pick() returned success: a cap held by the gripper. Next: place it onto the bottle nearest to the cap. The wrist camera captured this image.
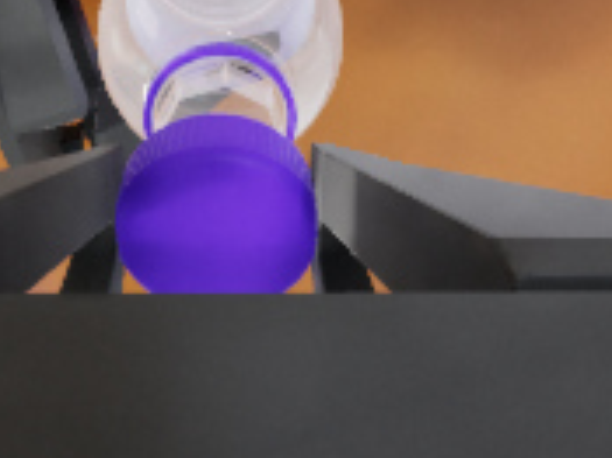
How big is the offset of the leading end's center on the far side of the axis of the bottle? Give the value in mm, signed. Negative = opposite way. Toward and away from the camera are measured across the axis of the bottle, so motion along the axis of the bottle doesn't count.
-0.5
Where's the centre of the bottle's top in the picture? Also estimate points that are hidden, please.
[220, 144]
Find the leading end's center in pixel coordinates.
[217, 194]
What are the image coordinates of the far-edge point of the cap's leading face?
[216, 266]
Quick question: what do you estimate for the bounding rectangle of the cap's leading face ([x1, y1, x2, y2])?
[121, 112, 312, 266]
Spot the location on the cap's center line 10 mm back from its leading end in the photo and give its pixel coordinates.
[216, 236]
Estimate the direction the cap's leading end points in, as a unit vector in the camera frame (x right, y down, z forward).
[0.01, -0.55, 0.83]
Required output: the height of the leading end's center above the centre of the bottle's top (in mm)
19.8 mm
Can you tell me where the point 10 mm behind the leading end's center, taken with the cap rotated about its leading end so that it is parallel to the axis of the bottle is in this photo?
[216, 228]
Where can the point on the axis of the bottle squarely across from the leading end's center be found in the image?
[219, 197]
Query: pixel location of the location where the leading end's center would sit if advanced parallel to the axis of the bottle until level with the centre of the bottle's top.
[217, 141]
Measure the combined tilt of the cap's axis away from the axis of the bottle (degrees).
8°
